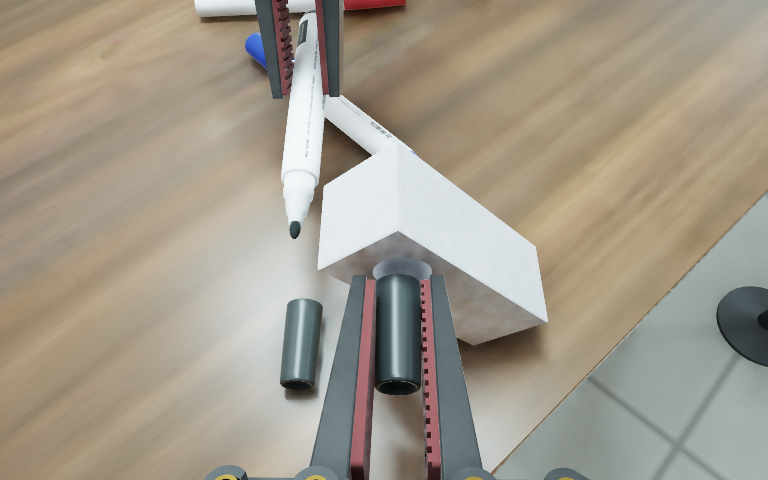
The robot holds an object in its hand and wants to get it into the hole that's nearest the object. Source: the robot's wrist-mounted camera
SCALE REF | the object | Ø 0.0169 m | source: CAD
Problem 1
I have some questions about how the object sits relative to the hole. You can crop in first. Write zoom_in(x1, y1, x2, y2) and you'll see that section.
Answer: zoom_in(270, 200, 500, 430)
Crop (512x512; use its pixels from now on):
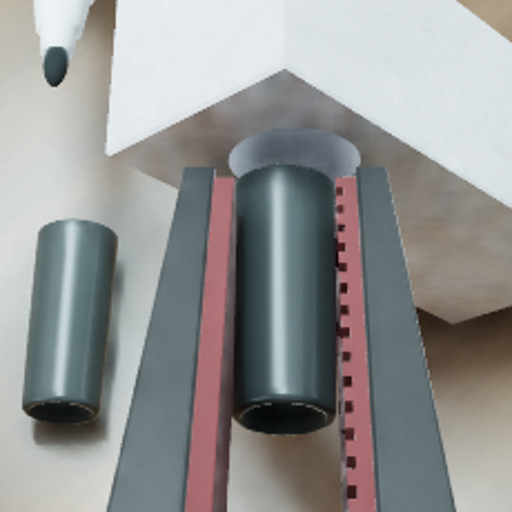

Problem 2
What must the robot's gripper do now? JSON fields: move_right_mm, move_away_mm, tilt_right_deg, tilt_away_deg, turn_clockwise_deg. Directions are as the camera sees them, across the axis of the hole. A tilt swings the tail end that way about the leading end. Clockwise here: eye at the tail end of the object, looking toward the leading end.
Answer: {"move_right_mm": 1.6, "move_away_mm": -2.3, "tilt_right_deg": 1, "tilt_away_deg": 2, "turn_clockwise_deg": 0}

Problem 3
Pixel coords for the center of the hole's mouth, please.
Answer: x=294, y=161

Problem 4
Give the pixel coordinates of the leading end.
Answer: x=284, y=190

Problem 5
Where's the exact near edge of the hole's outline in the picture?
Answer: x=294, y=127

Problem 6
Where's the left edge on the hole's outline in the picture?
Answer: x=228, y=162

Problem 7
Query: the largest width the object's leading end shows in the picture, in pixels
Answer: 105 px

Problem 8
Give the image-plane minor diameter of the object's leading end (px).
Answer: 53 px

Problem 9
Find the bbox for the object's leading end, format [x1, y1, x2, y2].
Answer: [232, 162, 337, 216]

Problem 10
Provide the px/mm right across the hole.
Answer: 6.3

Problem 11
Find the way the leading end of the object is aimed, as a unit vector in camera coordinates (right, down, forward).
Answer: [0.02, -0.82, 0.58]

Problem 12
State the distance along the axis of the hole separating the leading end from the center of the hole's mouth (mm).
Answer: 4 mm

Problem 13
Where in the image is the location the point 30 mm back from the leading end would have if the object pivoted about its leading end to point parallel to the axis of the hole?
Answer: x=286, y=371

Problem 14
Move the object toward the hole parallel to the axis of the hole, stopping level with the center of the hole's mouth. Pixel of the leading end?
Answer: x=284, y=169

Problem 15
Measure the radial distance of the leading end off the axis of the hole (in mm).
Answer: 3 mm
